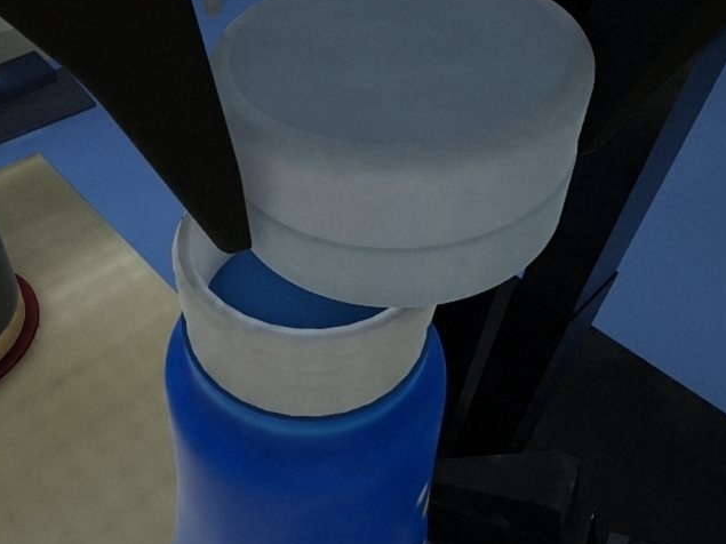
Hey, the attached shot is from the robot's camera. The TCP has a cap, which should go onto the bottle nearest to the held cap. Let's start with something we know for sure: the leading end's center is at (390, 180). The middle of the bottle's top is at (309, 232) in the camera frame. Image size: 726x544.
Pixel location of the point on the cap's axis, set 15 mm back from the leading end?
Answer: (391, 81)
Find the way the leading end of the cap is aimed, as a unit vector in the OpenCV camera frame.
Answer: [0.10, 0.71, 0.70]
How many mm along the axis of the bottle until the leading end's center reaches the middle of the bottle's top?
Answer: 5.3 mm
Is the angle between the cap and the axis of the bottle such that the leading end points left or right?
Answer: right
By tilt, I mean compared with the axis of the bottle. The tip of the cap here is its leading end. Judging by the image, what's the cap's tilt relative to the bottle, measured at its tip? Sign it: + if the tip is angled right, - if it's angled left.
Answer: 5.9°
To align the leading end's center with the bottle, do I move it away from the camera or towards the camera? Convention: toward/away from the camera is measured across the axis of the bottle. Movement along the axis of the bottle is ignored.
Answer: towards
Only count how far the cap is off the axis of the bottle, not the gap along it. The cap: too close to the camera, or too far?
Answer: Too far
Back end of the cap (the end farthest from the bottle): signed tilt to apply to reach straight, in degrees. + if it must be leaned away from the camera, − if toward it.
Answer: 2.3°
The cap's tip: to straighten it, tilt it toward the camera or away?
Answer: Toward, by 2.3°.
